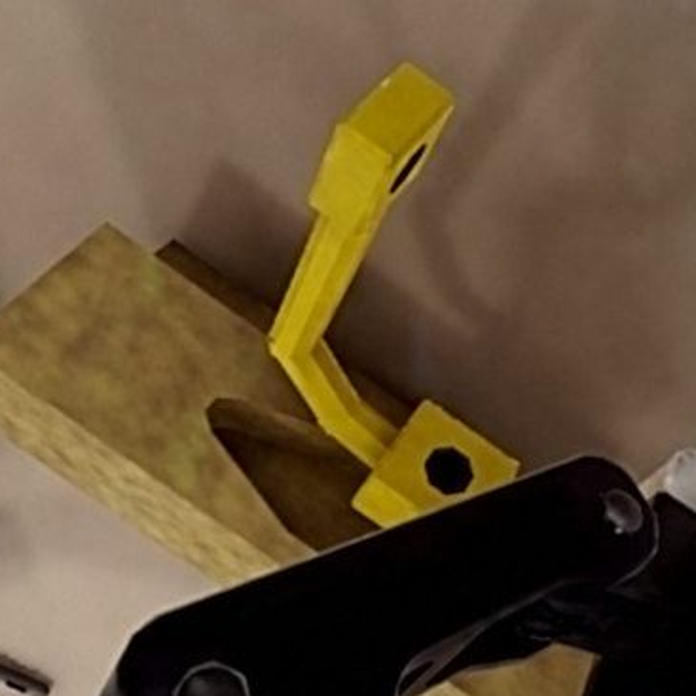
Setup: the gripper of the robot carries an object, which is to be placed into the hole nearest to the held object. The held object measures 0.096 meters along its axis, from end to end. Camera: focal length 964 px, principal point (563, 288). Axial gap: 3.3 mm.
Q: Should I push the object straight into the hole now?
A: Not yet. Tilt the object's tail end 3 deg down in the image, pivoting on its leading end. Move the object 11.4 mm left and 5.1 mm down in the image. Then push it straight in.
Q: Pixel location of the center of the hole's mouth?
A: (369, 516)
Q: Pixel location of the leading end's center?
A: (425, 497)
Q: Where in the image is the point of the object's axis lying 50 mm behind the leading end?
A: (510, 402)
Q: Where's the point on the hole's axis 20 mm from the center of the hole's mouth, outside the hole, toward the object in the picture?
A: (396, 487)
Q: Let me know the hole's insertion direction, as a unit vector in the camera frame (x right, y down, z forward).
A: [-0.43, 0.47, 0.77]
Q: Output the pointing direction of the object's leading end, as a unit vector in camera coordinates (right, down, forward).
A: [-0.43, 0.51, 0.74]
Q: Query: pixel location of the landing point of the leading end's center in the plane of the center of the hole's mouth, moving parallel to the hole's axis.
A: (420, 501)
